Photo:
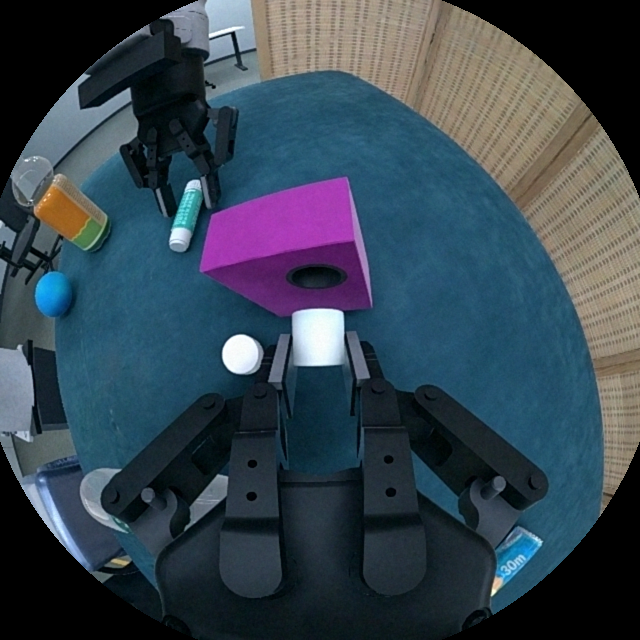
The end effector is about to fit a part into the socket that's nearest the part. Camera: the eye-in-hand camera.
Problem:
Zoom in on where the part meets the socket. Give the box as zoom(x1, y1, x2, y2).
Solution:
zoom(240, 230, 410, 400)
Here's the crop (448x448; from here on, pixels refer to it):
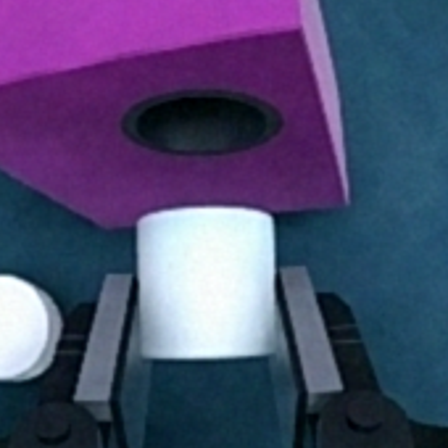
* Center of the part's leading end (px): (205, 221)
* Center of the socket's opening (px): (201, 126)
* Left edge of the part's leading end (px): (138, 223)
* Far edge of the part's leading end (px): (205, 233)
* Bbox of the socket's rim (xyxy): [135, 97, 268, 151]
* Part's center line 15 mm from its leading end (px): (207, 302)
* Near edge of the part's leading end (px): (204, 207)
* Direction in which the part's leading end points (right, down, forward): [-0.03, -0.99, 0.17]
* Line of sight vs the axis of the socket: 66°
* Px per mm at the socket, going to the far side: 2.1
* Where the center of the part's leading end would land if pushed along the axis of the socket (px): (203, 129)

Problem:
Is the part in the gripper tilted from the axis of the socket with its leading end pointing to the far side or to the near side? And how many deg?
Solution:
4° to the near side

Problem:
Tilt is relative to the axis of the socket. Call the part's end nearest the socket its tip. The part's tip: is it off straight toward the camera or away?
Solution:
Toward, by 4°.

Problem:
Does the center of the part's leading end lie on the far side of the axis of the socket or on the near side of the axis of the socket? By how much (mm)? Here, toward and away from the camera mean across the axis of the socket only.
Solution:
2 mm to the far side

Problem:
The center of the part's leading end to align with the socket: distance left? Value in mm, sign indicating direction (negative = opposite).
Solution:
0
